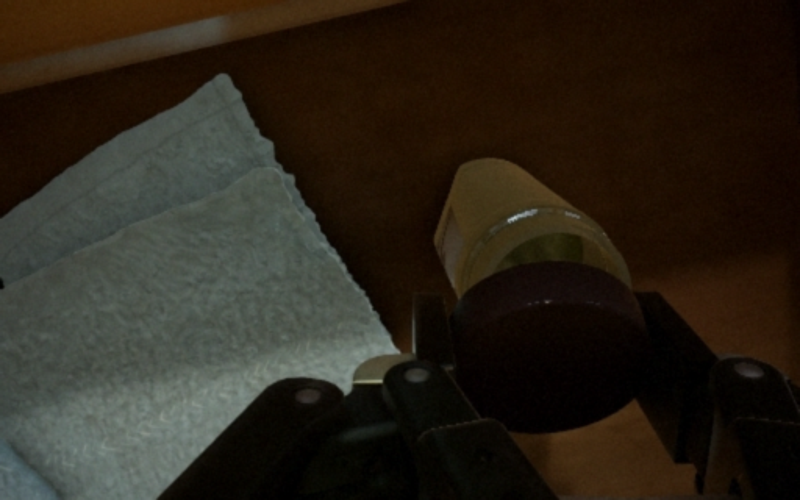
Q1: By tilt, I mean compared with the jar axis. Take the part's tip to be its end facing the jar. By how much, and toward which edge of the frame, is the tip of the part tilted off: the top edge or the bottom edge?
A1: 25° toward the top edge
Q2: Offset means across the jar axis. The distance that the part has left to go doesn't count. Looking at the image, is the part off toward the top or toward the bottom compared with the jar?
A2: It's off toward the bottom of the image.
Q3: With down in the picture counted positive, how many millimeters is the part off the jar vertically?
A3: 2.5 mm
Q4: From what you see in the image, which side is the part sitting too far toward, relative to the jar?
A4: The left
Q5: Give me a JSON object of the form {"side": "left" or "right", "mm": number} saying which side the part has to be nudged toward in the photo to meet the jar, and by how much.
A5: {"side": "right", "mm": 6.7}
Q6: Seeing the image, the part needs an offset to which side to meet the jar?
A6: The right
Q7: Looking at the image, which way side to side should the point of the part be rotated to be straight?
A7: Left
